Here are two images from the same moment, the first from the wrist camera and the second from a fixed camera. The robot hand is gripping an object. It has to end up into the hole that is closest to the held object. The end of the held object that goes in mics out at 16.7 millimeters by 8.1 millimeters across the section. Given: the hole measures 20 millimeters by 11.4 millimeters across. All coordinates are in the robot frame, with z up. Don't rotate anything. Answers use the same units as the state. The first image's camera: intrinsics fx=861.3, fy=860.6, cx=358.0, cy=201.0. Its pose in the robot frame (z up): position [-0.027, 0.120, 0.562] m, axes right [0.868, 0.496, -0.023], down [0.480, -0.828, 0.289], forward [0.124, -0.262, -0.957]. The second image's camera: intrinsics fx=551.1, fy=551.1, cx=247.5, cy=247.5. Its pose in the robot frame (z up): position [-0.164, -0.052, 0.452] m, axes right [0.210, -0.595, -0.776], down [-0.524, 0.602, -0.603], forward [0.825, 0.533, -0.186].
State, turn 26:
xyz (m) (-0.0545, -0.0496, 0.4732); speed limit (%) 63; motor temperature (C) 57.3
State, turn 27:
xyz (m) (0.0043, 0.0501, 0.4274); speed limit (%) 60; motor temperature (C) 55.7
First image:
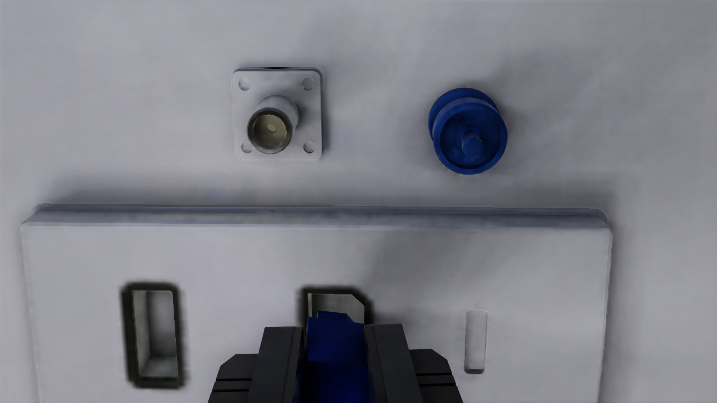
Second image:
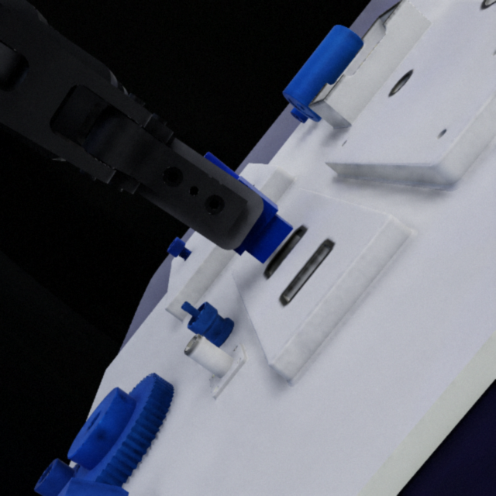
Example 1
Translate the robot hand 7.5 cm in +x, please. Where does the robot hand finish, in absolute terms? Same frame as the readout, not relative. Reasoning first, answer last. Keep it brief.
Now at (0.0043, 0.0501, 0.4274)
Move by (0.0750, 0.0000, 0.0000)
x: 0.0043 + 0.0750 = 0.0793
y: 0.0501 + 0.0000 = 0.0501
z: 0.4274 + 0.0000 = 0.4274
Answer: (0.0793, 0.0501, 0.4274)
